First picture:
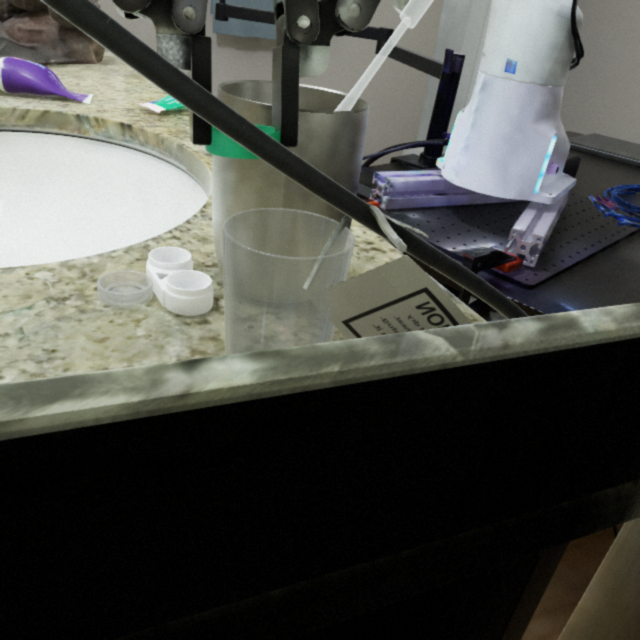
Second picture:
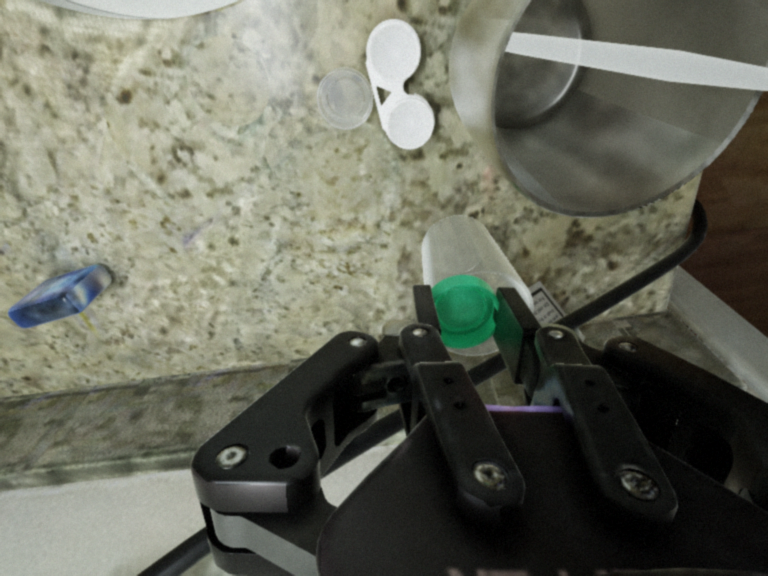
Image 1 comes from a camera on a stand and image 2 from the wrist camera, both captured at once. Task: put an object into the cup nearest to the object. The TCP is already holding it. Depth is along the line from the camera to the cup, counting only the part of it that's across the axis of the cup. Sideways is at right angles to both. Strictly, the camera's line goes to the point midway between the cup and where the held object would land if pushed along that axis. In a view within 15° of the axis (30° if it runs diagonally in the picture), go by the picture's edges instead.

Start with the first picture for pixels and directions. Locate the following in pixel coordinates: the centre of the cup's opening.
x=289, y=230

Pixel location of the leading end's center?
x=243, y=152

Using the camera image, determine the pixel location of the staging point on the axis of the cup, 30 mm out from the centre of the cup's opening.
x=297, y=155

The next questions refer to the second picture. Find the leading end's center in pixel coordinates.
x=459, y=306

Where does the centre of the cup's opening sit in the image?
x=480, y=316

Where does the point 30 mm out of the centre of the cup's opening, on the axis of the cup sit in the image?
x=494, y=357

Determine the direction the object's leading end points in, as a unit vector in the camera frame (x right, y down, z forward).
[0.02, -0.47, 0.88]

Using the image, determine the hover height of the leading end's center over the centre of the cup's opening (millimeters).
24

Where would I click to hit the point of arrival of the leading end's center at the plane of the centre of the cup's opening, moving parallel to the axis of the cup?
x=451, y=276

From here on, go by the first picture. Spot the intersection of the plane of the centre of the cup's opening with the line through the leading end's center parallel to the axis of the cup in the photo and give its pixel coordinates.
x=240, y=209

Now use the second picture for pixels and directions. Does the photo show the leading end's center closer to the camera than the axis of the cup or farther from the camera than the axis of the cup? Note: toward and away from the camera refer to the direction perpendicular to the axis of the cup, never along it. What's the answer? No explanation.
Closer

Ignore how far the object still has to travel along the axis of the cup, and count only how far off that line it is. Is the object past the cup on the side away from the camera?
No

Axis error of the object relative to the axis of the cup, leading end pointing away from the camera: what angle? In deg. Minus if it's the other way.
5.5

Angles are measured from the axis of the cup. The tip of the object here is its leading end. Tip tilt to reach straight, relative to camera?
5.5° toward the camera.

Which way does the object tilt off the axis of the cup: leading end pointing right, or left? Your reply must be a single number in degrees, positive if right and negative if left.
0.1
